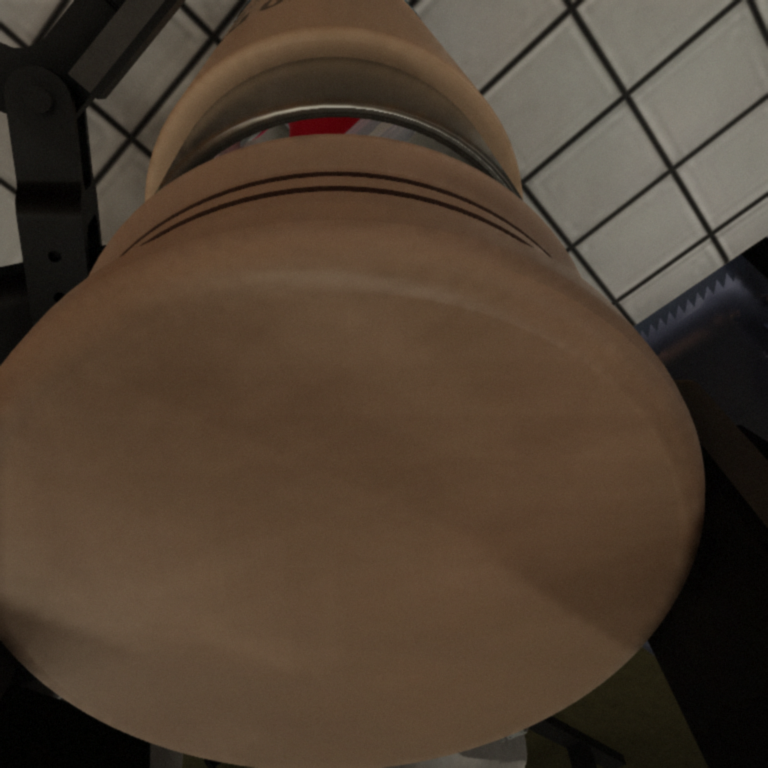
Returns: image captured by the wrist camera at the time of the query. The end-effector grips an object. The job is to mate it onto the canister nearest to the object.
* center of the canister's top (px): x=342, y=316
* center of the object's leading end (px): x=342, y=399
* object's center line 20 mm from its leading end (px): x=343, y=510
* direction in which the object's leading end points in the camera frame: [-0.06, -0.54, 0.84]
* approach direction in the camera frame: [-0.08, -0.61, 0.79]
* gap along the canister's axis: 12.9 mm
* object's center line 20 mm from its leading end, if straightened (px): x=347, y=522
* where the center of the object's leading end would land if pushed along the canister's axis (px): x=340, y=343
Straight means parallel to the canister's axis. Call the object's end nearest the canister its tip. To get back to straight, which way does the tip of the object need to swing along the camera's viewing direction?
Toward the camera
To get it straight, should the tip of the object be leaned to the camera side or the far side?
Lean it 4.9° to the camera side.
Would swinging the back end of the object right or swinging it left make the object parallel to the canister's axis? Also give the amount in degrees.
0.9 degrees right
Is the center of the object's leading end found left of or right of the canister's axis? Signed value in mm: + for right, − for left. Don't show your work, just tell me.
-0.6
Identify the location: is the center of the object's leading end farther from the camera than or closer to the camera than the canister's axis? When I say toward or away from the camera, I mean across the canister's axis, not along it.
farther
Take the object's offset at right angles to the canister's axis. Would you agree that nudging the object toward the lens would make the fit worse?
No
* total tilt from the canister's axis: 4.9 degrees
